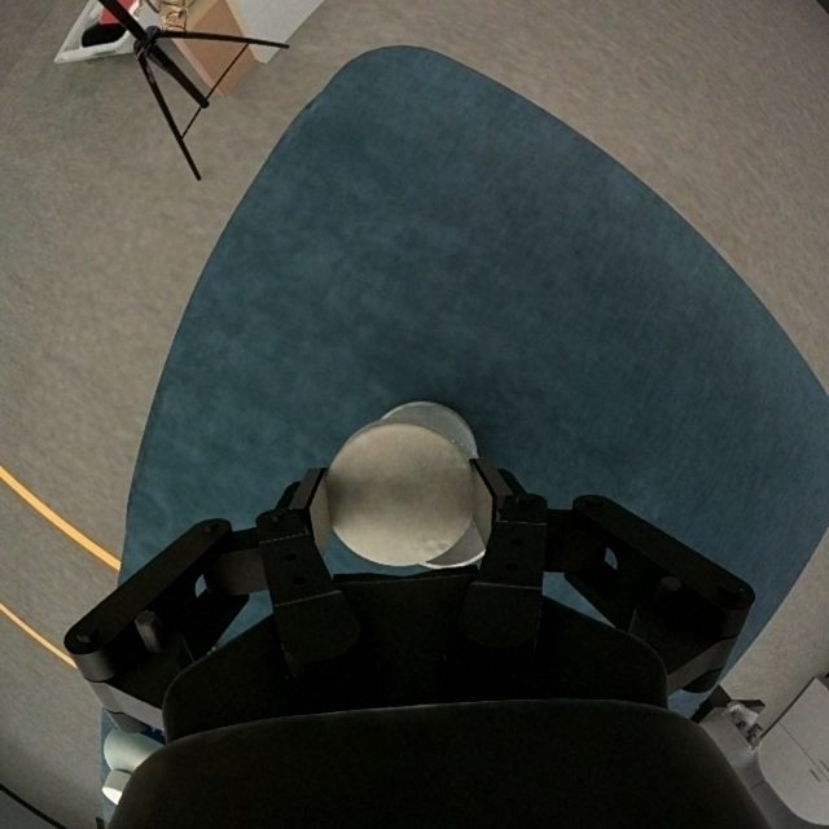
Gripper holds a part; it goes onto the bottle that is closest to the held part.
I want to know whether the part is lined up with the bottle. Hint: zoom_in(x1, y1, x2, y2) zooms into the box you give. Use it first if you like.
zoom_in(180, 240, 590, 650)
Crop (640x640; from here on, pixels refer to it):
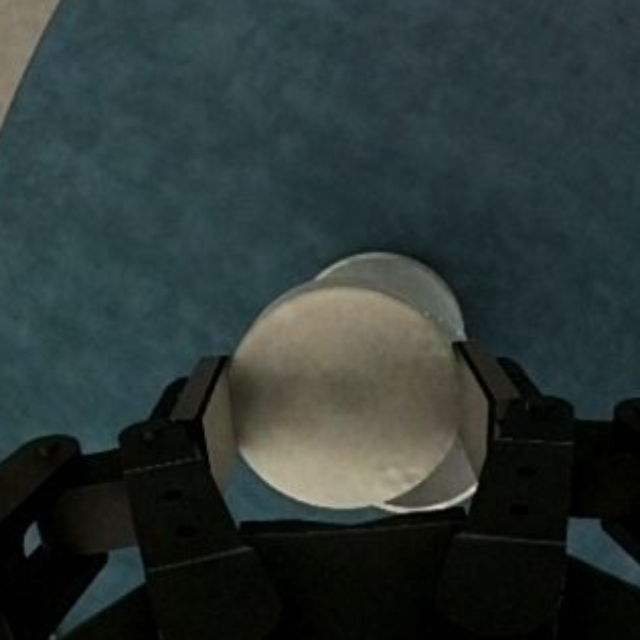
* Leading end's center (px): (343, 379)
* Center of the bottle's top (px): (420, 439)
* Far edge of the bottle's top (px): (435, 511)
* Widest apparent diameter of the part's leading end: 208 px
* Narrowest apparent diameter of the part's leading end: 196 px
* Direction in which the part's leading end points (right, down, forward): [-0.05, -0.15, 0.99]
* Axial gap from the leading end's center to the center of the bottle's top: 2.7 mm
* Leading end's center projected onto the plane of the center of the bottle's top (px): (342, 375)

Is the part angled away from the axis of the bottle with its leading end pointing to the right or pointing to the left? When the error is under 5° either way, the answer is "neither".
neither

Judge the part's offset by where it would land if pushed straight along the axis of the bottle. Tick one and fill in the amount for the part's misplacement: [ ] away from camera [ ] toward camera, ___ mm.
Toward camera, 23.1 mm

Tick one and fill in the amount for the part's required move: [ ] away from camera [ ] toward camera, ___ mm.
Away from camera, 23.1 mm

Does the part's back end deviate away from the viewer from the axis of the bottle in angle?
No

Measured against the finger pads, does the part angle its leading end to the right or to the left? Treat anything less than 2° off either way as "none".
none
